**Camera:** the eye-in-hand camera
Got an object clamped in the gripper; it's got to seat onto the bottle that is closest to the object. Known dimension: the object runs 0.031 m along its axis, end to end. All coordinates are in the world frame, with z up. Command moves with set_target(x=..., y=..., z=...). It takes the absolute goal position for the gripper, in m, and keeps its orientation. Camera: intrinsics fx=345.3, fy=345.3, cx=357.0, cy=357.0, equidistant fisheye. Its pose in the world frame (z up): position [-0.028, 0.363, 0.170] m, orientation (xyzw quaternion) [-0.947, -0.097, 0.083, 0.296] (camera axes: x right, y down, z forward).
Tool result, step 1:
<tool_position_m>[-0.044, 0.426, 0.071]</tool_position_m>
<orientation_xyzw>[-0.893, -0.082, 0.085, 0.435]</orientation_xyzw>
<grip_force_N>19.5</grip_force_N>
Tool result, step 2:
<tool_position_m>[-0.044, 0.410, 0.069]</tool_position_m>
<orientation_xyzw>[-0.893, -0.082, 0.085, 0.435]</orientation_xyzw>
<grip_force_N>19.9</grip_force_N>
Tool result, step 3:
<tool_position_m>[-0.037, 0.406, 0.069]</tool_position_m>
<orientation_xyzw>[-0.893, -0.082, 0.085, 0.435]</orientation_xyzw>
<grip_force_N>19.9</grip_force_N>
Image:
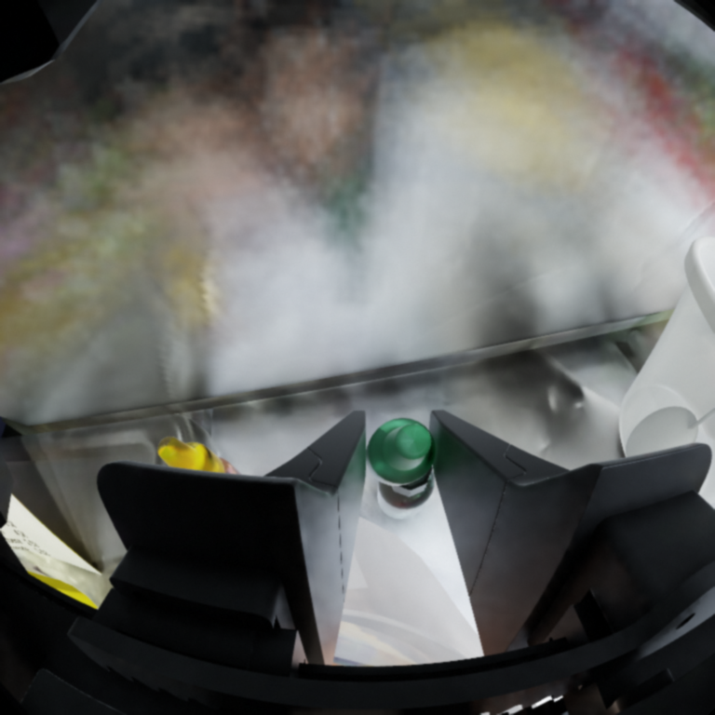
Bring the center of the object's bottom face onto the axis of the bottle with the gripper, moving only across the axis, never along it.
set_target(x=-0.032, y=0.406, z=0.069)

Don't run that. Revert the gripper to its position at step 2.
set_target(x=-0.044, y=0.410, z=0.069)

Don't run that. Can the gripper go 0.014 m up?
set_target(x=-0.037, y=0.406, z=0.083)
